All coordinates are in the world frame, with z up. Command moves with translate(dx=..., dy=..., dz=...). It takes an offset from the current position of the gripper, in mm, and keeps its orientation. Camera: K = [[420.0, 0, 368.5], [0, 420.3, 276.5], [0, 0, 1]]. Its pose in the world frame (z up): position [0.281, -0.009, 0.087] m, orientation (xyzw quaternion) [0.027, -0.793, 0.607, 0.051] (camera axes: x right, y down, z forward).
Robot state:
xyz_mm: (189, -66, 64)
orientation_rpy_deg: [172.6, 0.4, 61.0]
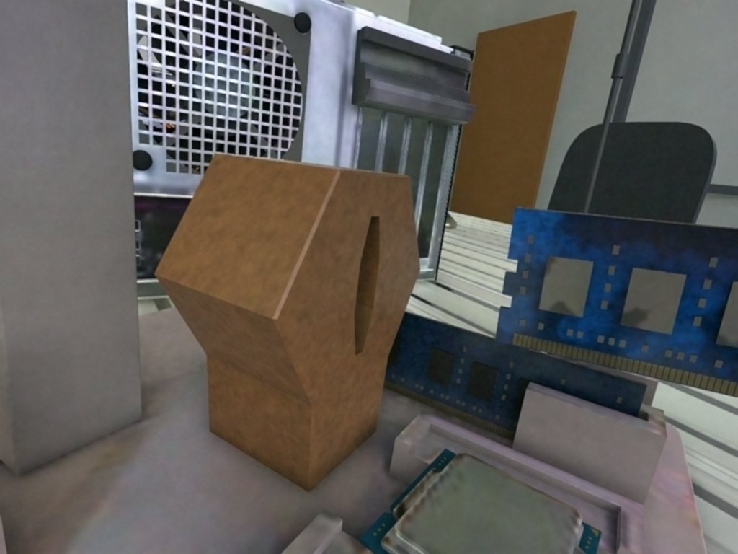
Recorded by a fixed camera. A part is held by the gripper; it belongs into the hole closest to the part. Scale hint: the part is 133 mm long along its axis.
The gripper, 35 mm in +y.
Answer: translate(dx=0, dy=35, dz=0)
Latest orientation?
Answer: [172.6, 0.4, 61.0]
